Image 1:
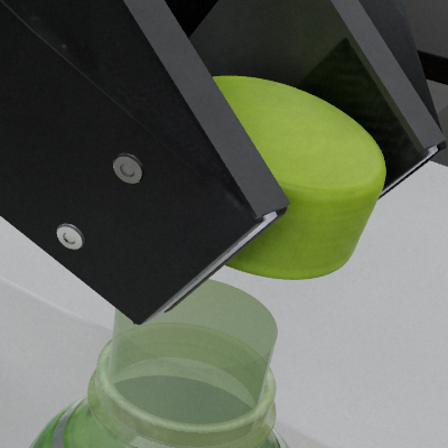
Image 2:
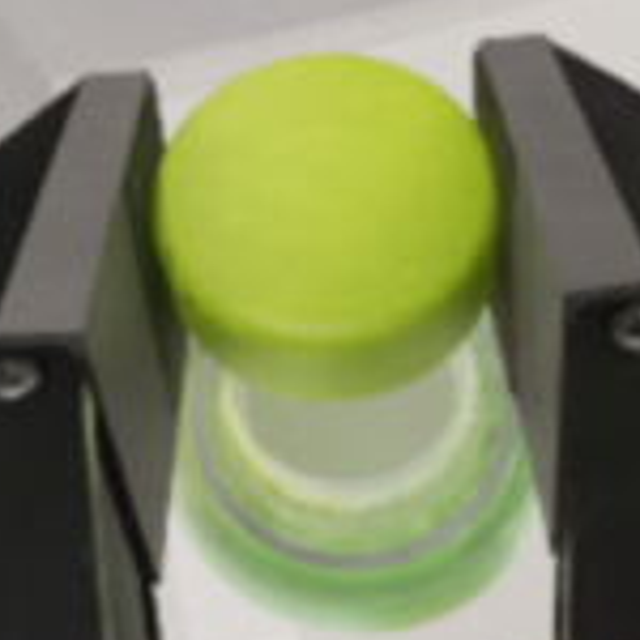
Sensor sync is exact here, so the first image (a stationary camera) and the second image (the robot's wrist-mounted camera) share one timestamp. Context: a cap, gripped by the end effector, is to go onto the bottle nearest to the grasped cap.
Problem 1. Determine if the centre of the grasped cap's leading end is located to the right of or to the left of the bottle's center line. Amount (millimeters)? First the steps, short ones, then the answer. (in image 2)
Bottom at [332, 252], bottle at [346, 365]
Gap along the axis ≈ 21.3 mm
Pushed straight on, it lands at [341, 313]
Its miss has a component of 4.2 px to the left
Scale that way ≈ 9.24 px/mm
Offset = 4.2 / 9.24 = 0.5 mm
Final answer: 0.5 mm left
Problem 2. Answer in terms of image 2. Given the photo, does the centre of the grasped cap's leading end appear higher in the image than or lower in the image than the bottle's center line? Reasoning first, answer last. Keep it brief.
Bottom at [332, 252], bottle at [346, 365]
Gap along the axis ≈ 21.3 mm
Pushed straight on, it lands at [341, 313]
Its miss has a component of 52.6 px toward the top of the picture
Scale that way ≈ 8.75 px/mm
Offset = 52.6 / 8.75 = 6.0 mm
Final answer: higher
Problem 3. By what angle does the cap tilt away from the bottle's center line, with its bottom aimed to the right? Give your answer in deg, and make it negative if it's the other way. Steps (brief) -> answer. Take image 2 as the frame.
Bottom at [332, 252]
10 mm back along its center line: [324, 196]
If it were straight, that would be at [325, 214]
The difference has a component of 2.2 px to the left
At about 11.91 px/mm, that's 2.2 / 11.91 = 0.2 mm
Its upper end leans asin(0.2 / 10) = 1° that way, so its bottom points to the right
Final answer: 1
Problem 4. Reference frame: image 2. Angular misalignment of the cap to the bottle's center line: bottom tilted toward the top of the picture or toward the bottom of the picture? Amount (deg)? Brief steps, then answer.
Bottom at [332, 252]
10 mm back along its center line: [324, 196]
If it were straight, that would be at [325, 214]
The difference has a component of 18.4 px toward the top of the picture
At about 11.0 px/mm, that's 18.4 / 11.0 = 1.7 mm
Its upper end leans asin(1.7 / 10) = 10° that way, so its bottom points toward the bottom of the picture
Final answer: 10 deg down
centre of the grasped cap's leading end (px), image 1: [252, 209]
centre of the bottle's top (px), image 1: [196, 319]
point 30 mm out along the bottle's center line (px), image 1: [230, 132]
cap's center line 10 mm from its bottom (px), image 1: [276, 145]
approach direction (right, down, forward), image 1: [-0.12, 0.76, 0.64]
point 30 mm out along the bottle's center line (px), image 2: [331, 286]
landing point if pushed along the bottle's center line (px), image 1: [225, 336]
